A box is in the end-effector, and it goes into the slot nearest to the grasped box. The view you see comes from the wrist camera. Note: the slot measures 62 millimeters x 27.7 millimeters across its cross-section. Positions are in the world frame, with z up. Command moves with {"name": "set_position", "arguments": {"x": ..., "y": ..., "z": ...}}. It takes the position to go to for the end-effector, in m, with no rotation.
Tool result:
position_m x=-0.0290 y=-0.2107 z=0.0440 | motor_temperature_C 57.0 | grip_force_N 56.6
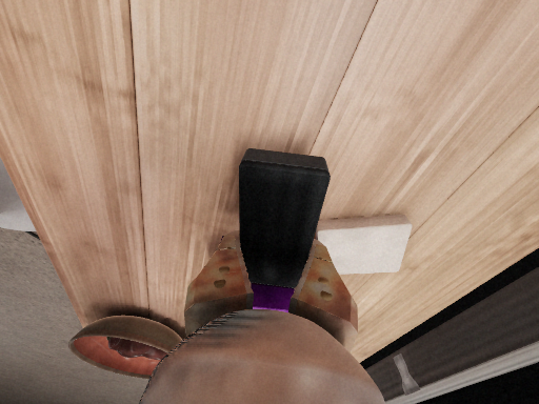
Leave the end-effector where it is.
{"name": "set_position", "arguments": {"x": -0.0290, "y": -0.2107, "z": 0.0440}}
